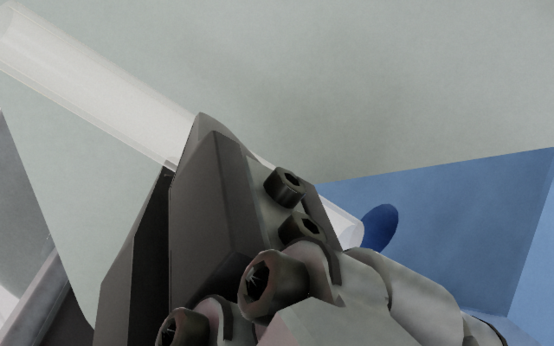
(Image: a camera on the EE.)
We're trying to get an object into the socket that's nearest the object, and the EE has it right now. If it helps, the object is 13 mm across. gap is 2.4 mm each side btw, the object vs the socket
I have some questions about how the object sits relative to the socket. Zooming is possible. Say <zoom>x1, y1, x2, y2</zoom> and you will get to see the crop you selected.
<zoom>260, 156, 450, 346</zoom>
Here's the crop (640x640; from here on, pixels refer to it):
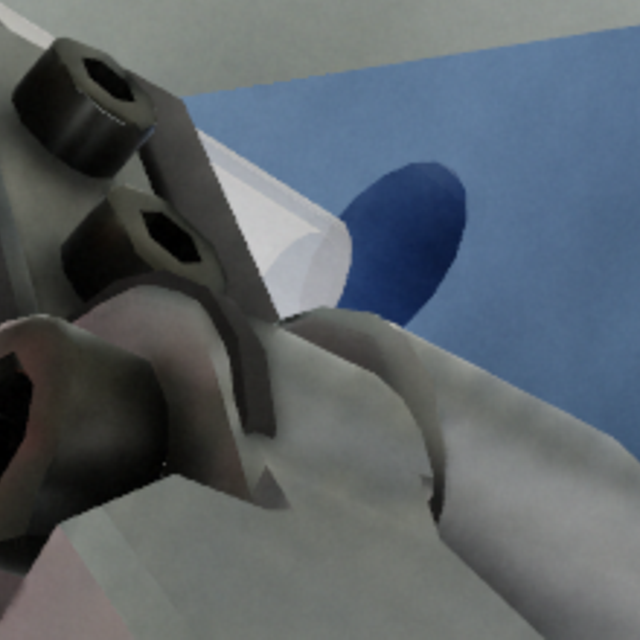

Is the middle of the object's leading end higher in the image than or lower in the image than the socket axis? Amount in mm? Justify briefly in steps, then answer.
Leading end at [291, 291], socket at [379, 256]
Gap along the axis ≈ 7.0 mm
Pushed straight in, it lands at [358, 339]
Its miss has a component of 79.5 px toward the bottom of the picture
Scale that way ≈ 13.0 px/mm
Offset = 79.5 / 13.0 = 6.1 mm
Answer: Lower, 6.1 mm

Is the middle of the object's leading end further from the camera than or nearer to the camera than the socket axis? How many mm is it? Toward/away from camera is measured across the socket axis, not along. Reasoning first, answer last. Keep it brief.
Leading end at [291, 291], socket at [379, 256]
Gap along the axis ≈ 7.0 mm
Pushed straight in, it lands at [358, 339]
Its miss has a component of 31.3 px nearer to the camera
Scale that way ≈ 7.19 px/mm
Offset = 31.3 / 7.19 = 4.4 mm
Answer: Nearer, 4.4 mm
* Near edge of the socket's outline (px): [435, 293]
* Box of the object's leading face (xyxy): [234, 215, 351, 371]
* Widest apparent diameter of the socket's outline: 226 px
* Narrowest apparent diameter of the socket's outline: 121 px
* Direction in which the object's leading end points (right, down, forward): [0.81, 0.51, 0.30]
